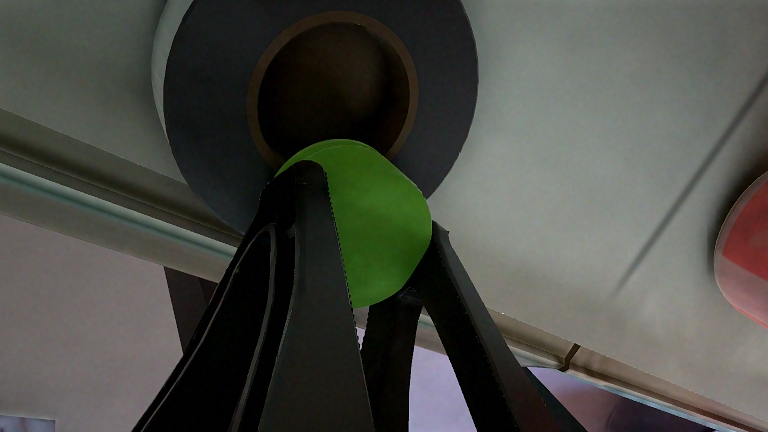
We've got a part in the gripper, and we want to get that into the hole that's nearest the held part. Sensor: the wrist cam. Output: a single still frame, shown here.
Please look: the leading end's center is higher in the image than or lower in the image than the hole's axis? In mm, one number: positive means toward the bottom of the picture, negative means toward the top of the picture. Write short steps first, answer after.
Leading end at [332, 205], hole at [337, 105]
Gap along the axis ≈ 2.1 mm
Pushed straight in, it lands at [329, 201]
Its miss has a component of 94.8 px toward the bottom of the picture
Scale that way ≈ 4.54 px/mm
Offset = 94.8 / 4.54 = 20.9 mm
Answer: +20.9
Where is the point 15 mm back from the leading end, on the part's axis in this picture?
[358, 236]
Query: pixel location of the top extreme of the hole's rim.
[334, 22]
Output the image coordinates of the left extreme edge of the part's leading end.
[263, 218]
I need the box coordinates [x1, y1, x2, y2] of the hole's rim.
[257, 22, 409, 179]
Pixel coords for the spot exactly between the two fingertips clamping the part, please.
[357, 207]
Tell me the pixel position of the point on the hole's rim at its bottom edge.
[339, 178]
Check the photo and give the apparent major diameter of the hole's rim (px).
162 px
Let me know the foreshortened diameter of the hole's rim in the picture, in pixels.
148 px
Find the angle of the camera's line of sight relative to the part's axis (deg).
31°
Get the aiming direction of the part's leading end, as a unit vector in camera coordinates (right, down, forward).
[-0.40, -0.41, 0.82]
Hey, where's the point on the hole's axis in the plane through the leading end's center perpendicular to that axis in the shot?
[340, 107]
